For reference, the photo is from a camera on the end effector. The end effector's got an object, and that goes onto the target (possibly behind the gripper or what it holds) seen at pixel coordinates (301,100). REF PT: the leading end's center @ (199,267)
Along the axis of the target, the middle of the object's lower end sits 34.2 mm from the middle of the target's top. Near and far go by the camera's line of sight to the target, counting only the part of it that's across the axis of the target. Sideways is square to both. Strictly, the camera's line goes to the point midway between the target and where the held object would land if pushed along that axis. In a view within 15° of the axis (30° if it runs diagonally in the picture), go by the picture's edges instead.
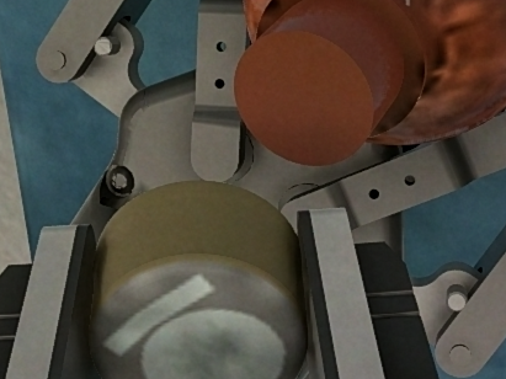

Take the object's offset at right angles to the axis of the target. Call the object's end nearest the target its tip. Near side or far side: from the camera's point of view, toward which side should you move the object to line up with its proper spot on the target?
Near side
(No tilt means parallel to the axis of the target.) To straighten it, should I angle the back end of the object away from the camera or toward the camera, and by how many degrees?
Away from the camera, 15 degrees
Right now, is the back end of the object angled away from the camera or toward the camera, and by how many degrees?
Toward the camera, 15 degrees
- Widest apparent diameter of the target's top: 150 px
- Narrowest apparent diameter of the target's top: 123 px
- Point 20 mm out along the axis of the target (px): (251,156)
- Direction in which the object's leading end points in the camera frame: [0.02, -0.50, 0.86]
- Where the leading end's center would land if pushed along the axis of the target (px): (288,157)
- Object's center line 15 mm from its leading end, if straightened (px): (148,328)
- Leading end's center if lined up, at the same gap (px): (209,204)
